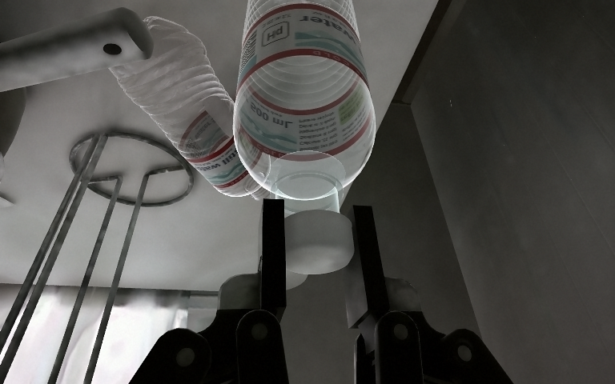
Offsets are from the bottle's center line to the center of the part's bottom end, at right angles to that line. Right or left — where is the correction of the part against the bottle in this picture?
Left
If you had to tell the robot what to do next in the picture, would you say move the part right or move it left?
I'd say move it left.
